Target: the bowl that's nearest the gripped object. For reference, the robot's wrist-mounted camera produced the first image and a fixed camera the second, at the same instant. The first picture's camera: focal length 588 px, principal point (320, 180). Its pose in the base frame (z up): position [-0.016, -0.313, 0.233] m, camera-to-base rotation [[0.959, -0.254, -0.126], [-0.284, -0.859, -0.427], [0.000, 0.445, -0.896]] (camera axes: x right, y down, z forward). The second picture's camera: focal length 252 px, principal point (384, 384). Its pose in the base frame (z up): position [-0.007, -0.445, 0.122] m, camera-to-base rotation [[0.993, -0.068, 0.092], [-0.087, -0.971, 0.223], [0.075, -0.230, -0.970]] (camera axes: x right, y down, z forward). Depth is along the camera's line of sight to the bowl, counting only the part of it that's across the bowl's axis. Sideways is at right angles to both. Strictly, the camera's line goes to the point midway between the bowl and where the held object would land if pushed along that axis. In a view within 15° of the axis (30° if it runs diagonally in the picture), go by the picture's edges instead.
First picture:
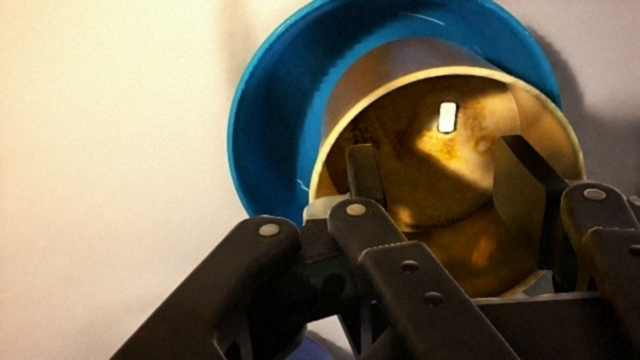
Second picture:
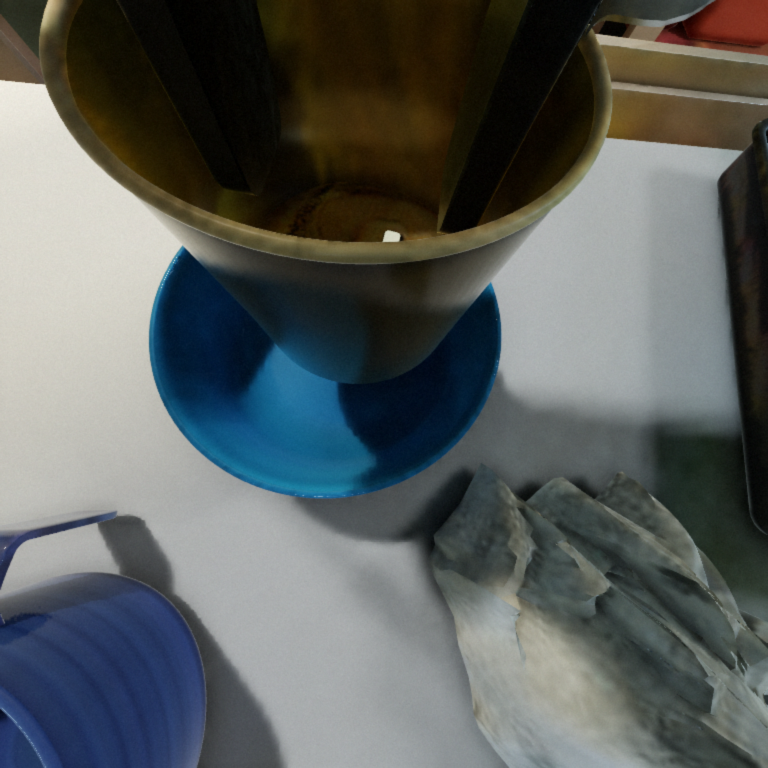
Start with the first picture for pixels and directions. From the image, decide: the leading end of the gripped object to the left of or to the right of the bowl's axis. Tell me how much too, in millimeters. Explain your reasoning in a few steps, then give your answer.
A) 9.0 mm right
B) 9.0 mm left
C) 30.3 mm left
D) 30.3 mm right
Leading end at (414, 132), bowl at (393, 152)
Gap along the axis ≈ 2.1 mm
Pushed straight in, it lands at (414, 130)
Its miss has a component of 26.2 px right
Scale that way ≈ 2.9 px/mm
Offset = 26.2 / 2.9 = 9.0 mm
=> A
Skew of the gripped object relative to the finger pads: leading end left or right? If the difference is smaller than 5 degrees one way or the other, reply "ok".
ok
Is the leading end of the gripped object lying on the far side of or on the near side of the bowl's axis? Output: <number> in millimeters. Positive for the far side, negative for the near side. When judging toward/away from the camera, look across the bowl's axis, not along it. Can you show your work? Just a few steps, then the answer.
The first picture: leading end at (414, 132), bowl at (393, 152)
The second picture: leading end at (359, 291), bowl at (335, 312)
Let g be the gap along the axis, d the offset away from the first picture's camera, and s the offset to the right in the first picture
s ≈ 9.0 mm
In the first picture it looks -4.7 mm out along the axis: 0.42 g + 0.91 d - 0.05 s = -4.7
In the second picture it looks 5.2 mm out along the axis: 0.49 g - 0.87 d - 0.08 s = 5.2
Solving: g = 2.1 mm, d = -5.6 mm
=> -5.6
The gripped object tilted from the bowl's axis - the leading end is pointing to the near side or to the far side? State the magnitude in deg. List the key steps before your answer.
If it were straight, the gripped object would be seen about 24° from end-on
It's seen about 22° from end-on
Its rear end leans 24 - 22 = 2° to the near side, so its leading end points to the far side
=> far side, 2 degrees
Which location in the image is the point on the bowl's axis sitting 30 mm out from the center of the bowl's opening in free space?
(404, 191)
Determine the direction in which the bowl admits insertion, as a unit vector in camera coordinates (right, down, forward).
[0.00, -0.45, 0.90]
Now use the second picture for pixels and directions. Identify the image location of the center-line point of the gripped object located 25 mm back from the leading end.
(357, 229)
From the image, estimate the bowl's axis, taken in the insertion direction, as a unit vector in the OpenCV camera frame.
[-0.07, 0.23, 0.97]
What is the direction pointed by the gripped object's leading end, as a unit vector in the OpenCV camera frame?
[-0.08, 0.26, 0.96]
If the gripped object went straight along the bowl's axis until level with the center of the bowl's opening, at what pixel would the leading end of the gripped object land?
(359, 295)
